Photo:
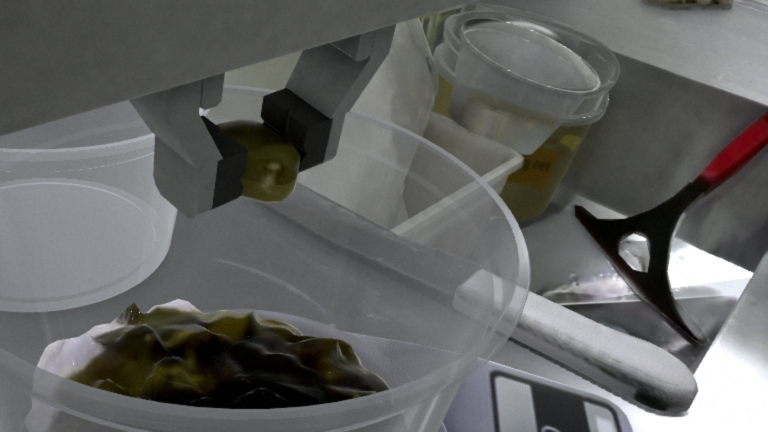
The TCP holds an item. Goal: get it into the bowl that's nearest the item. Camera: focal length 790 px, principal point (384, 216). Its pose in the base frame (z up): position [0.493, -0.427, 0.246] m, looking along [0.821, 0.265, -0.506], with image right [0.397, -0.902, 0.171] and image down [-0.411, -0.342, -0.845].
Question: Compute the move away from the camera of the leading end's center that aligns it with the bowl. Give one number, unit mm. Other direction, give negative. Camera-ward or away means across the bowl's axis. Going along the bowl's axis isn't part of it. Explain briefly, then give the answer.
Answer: Leading end at (248, 176), bowl at (241, 201)
Gap along the axis ≈ 3.2 mm
Pushed straight in, it lands at (247, 186)
Its miss has a component of 15.5 px farther from the camera
Scale that way ≈ 1.88 px/mm
Offset = 15.5 / 1.88 = 8.2 mm
So: -8.2
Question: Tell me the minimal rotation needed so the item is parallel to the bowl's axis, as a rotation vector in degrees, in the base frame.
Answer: [-5, 6, 0]
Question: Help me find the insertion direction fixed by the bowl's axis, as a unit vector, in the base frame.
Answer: [0.00, 0.00, -1.00]
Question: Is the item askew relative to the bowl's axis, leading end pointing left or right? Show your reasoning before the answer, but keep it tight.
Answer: Leading end at (248, 176)
10 mm back along its center line: (253, 145)
If it were straight, that would be at (252, 143)
The difference has a component of 1.1 px right
At about 3.85 px/mm, that's 1.1 / 3.85 = 0.3 mm
Its rear end leans asin(0.3 / 10) = 2° that way, so its leading end points left
So: left
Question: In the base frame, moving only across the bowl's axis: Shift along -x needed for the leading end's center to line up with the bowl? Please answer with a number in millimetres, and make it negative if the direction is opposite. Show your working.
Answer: Move right ≈ -1.3 mm, along [0.49, -0.87, 0.00]
Move farther from the camera ≈ -8.3 mm, along [0.87, 0.49, 0.00]
x: -1.3 × 0.49 + -8.3 × 0.87 = -7.9 mm
So: +7.9
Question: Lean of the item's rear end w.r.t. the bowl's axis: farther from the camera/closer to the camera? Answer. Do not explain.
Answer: closer
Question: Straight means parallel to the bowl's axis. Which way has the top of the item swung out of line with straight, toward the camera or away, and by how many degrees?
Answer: Toward the camera, 7°
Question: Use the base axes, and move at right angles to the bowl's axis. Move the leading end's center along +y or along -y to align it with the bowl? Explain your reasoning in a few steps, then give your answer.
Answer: Move right ≈ -1.3 mm, along [0.49, -0.87, 0.00]
Move farther from the camera ≈ -8.3 mm, along [0.87, 0.49, 0.00]
y: -1.3 × -0.87 + -8.3 × 0.49 = -2.9 mm
So: -y
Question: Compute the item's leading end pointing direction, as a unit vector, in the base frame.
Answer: [0.10, 0.09, -0.99]
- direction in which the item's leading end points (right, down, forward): [-0.21, 0.77, 0.61]
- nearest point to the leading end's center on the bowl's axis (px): (242, 190)
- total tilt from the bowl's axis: 8°
